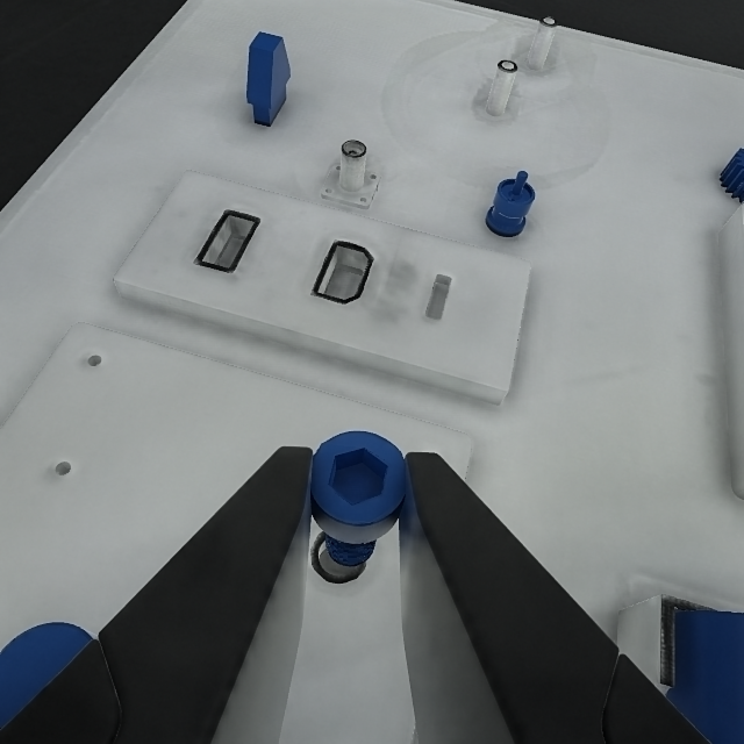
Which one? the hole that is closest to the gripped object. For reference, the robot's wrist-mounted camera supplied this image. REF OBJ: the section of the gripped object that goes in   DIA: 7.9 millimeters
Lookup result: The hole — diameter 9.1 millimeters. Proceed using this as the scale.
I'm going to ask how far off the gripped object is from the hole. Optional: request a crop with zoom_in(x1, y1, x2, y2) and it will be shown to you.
zoom_in(260, 480, 500, 720)
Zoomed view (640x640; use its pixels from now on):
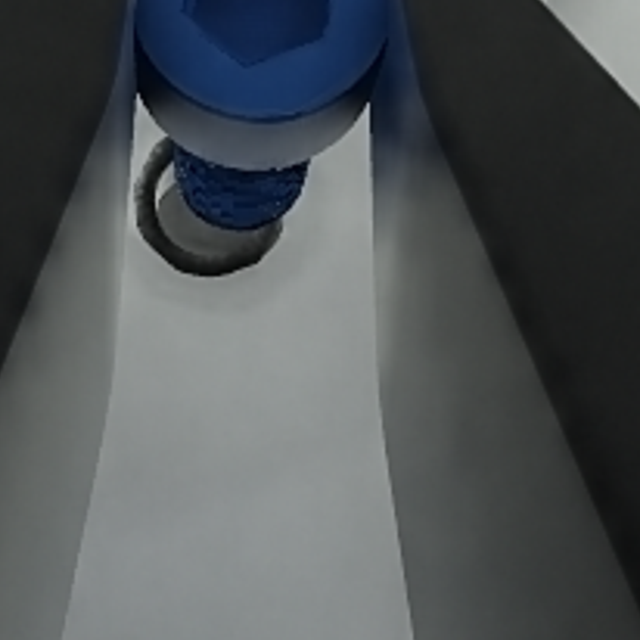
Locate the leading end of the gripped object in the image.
(240, 166)
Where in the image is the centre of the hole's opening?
(209, 199)
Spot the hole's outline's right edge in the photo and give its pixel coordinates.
(264, 200)
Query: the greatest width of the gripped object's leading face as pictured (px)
134 px
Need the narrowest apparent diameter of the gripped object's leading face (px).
130 px
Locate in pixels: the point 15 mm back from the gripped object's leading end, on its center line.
(250, 81)
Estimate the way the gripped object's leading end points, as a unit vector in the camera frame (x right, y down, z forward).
[-0.07, 0.54, 0.84]
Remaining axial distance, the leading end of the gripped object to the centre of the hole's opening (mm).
Can't tell exactly when looking along the axis: probably 36 to 51 mm. A side view would help.
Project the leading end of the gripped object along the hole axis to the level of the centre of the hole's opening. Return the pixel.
(212, 299)
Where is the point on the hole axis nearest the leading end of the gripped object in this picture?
(235, 37)
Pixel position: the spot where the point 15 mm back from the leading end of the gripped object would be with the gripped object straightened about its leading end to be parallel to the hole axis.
(257, 88)
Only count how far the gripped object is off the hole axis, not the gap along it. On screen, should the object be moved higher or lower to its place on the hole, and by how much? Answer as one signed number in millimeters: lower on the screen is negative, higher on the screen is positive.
+8.0 mm
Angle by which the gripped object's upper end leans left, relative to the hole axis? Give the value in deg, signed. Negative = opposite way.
1
